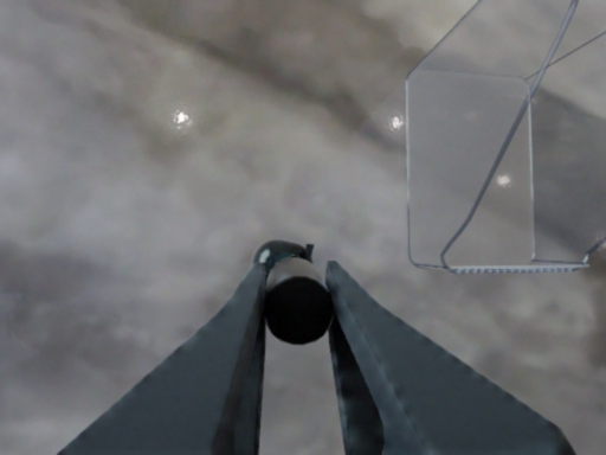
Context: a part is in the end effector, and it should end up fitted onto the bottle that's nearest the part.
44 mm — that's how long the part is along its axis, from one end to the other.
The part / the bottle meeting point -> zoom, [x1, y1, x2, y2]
[250, 230, 370, 350]
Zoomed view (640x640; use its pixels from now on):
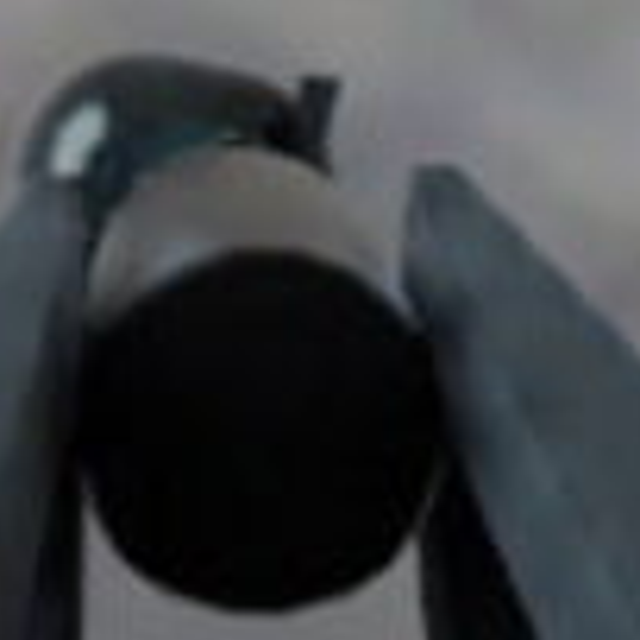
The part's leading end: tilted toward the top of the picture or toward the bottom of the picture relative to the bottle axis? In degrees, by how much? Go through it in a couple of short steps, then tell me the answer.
Leading end at (236, 290)
30 mm back along its center line: (251, 377)
If it were straight, that would be at (305, 349)
The difference has a component of 27.7 px toward the bottom of the picture
At about 18.12 px/mm, that's 27.7 / 18.12 = 1.5 mm
Its tail end leans asin(1.5 / 30) = 3° that way, so its leading end points toward the top of the picture
Answer: up, 3 degrees
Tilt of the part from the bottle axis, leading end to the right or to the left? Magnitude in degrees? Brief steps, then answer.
Leading end at (236, 290)
30 mm back along its center line: (251, 377)
If it were straight, that would be at (305, 349)
The difference has a component of 53.0 px to the left
At about 17.61 px/mm, that's 53.0 / 17.61 = 3.0 mm
Its tail end leans asin(3.0 / 30) = 6° that way, so its leading end points to the right
Answer: right, 6 degrees
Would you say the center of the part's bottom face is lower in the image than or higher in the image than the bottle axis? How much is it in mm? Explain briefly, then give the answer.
Leading end at (236, 290), bottle at (249, 243)
Gap along the axis ≈ 3.5 mm
Pushed straight on, it lands at (230, 285)
Its miss has a component of 41.4 px toward the bottom of the picture
Scale that way ≈ 13.84 px/mm
Offset = 41.4 / 13.84 = 3.0 mm
Answer: lower, 3.0 mm
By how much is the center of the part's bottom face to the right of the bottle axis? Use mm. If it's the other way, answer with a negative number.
-1.4
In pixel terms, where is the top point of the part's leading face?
(236, 144)
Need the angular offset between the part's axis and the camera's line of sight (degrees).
9 degrees
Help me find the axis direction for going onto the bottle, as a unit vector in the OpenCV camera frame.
[-0.15, 0.04, 0.99]
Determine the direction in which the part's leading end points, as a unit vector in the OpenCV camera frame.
[-0.05, -0.01, 1.00]
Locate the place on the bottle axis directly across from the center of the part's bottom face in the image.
(255, 248)
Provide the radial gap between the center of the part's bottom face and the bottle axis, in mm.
3.3 mm
